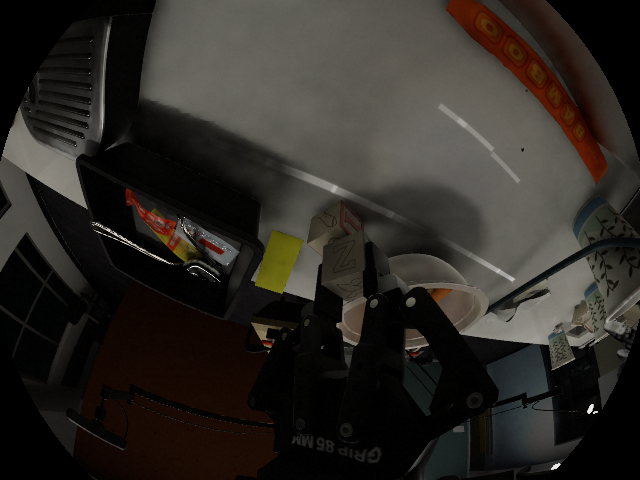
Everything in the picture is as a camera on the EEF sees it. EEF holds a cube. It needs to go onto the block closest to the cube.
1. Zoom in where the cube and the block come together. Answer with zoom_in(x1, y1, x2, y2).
zoom_in(270, 180, 420, 330)
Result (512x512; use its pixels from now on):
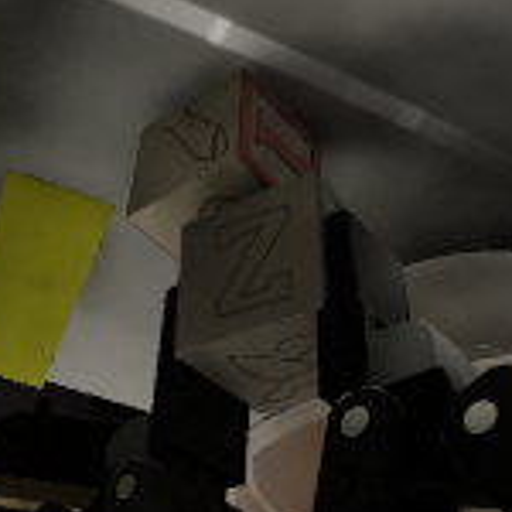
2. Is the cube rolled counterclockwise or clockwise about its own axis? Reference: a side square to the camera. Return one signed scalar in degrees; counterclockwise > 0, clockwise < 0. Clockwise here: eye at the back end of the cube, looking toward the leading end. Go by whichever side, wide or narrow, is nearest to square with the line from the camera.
29
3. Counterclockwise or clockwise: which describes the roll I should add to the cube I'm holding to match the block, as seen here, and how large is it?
Counterclockwise, 5°.
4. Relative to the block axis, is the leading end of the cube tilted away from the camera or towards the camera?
Towards
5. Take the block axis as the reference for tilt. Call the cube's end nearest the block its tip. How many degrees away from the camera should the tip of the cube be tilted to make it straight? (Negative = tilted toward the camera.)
4°
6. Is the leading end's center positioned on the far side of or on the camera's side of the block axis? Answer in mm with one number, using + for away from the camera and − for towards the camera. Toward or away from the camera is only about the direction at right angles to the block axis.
-3
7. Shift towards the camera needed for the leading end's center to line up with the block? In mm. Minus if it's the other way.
-3
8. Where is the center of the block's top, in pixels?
(224, 229)
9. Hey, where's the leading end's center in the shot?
(285, 237)
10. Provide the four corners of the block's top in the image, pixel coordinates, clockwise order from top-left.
(123, 218), (239, 154), (325, 240), (212, 291)
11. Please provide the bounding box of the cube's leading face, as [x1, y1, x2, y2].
[181, 167, 383, 294]
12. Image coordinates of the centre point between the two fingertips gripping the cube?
(284, 273)
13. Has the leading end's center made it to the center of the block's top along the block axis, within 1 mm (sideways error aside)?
No
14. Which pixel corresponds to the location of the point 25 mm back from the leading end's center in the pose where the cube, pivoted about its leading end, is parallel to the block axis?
(284, 340)
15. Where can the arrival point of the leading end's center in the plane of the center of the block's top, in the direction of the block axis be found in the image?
(285, 221)
